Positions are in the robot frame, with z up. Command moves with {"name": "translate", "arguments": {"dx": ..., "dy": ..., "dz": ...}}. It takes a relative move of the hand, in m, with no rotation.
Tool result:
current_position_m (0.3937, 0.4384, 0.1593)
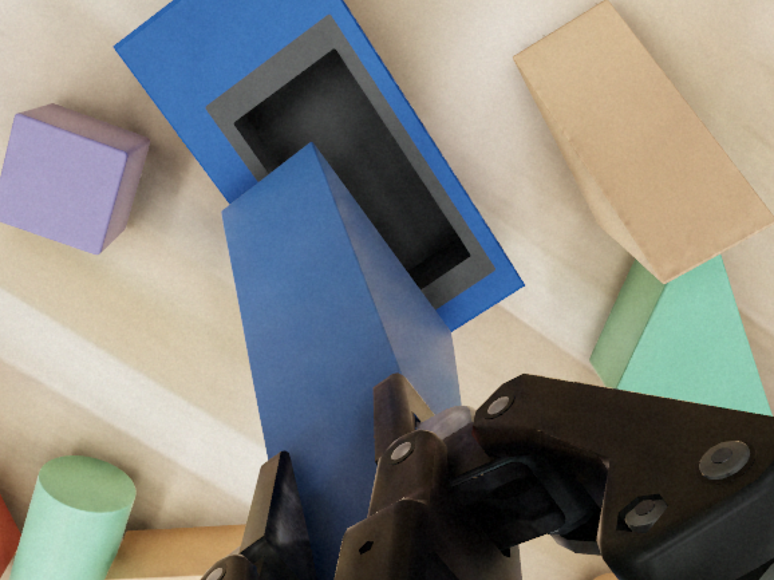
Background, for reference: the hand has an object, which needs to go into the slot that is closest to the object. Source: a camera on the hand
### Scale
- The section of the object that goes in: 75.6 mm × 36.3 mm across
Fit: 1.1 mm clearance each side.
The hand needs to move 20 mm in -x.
{"name": "translate", "arguments": {"dx": -0.0200, "dy": 0.0000, "dz": 0.0000}}
